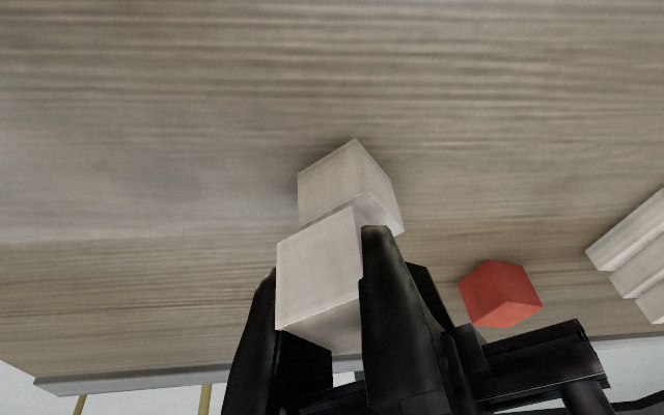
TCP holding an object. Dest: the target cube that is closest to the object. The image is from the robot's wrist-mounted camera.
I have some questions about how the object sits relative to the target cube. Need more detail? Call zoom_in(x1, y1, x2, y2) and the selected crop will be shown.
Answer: zoom_in(100, 80, 400, 380)
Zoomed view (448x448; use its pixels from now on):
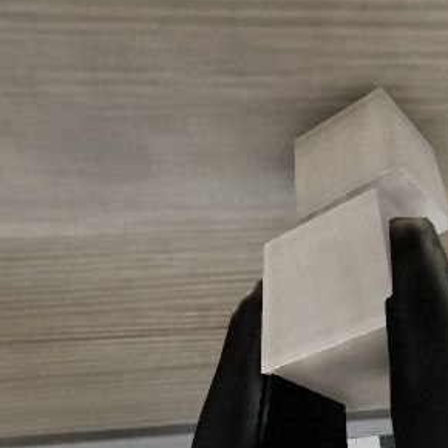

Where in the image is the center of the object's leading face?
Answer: (355, 247)

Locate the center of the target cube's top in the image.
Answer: (378, 223)

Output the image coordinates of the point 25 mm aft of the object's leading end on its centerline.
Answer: (368, 355)

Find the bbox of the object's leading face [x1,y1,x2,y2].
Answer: [263, 185, 441, 294]

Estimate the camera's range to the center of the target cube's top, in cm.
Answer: 12.8 cm

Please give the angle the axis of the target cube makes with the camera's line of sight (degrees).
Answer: 52 degrees

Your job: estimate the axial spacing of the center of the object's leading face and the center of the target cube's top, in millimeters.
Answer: 11 mm

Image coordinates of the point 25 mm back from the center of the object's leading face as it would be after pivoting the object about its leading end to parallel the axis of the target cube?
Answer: (368, 355)

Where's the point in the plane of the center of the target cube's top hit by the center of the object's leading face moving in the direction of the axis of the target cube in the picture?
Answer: (350, 208)

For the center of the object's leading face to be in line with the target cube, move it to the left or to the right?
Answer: right

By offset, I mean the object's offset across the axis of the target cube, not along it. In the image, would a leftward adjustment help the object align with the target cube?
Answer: No

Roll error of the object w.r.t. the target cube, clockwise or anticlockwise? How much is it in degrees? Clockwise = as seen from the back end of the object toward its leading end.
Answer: clockwise, 1 degree

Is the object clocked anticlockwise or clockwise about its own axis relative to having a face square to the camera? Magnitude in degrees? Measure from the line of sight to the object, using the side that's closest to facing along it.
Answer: anticlockwise, 30 degrees

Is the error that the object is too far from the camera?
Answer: No

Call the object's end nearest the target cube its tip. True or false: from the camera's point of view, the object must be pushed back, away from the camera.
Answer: True

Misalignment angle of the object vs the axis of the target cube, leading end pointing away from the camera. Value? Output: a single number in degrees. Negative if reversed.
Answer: -1
